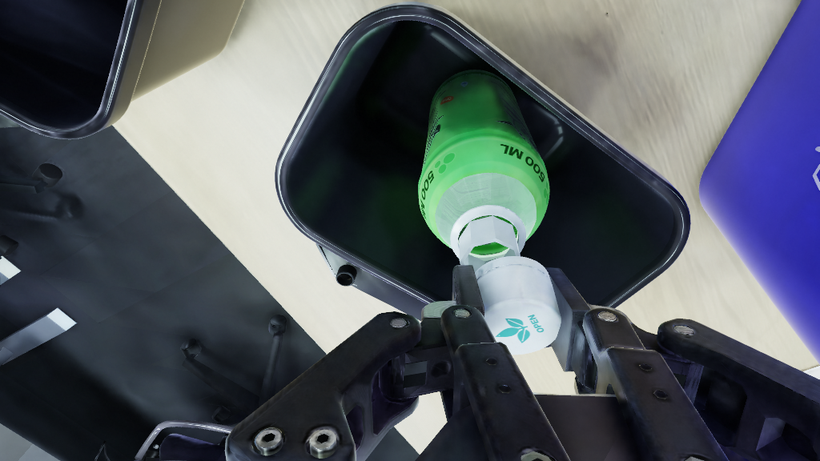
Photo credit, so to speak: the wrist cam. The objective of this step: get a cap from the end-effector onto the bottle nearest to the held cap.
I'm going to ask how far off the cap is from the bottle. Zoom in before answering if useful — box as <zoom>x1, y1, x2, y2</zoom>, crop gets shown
<zoom>440, 190, 600, 350</zoom>
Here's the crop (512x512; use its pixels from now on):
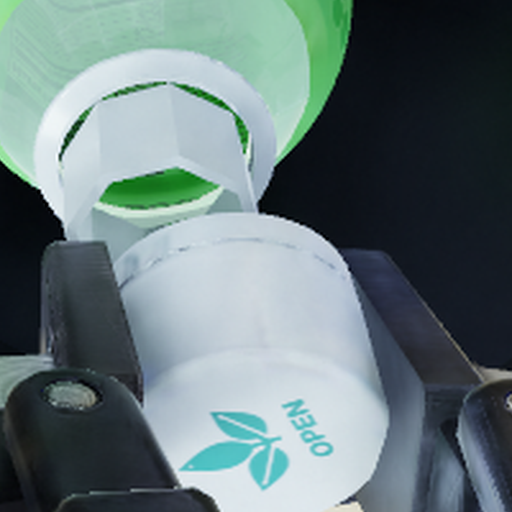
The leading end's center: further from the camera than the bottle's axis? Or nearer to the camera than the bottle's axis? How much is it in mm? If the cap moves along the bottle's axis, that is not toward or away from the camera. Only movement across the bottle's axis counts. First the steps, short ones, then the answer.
Leading end at [220, 304], bottle at [164, 240]
Gap along the axis ≈ 10.3 mm
Pushed straight on, it lands at [211, 251]
Its miss has a component of 17.0 px further from the camera
Scale that way ≈ 6.56 px/mm
Offset = 17.0 / 6.56 = 2.6 mm
Final answer: further, 2.6 mm
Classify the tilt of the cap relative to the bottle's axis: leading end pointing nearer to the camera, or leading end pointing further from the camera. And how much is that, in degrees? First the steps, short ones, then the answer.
If it were straight, the cap would be seen about 39° from end-on
It's seen about 47° from end-on
Its tail end leans 47 - 39 = 8° further from the camera, so its leading end points nearer to the camera
Final answer: nearer, 8 deg
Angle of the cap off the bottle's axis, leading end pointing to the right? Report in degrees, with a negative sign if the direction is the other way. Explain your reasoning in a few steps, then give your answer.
Leading end at [220, 304]
20 mm back along its center line: [247, 442]
If it were straight, that would be at [241, 426]
The difference has a component of 4.4 px to the right
At about 9.79 px/mm, that's 4.4 / 9.79 = 0.4 mm
Its tail end leans asin(0.4 / 20) = 1° that way, so its leading end points to the left
Final answer: -1
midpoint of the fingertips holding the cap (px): [208, 316]
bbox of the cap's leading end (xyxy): [93, 211, 351, 388]
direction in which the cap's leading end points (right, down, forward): [0.04, -0.62, 0.78]
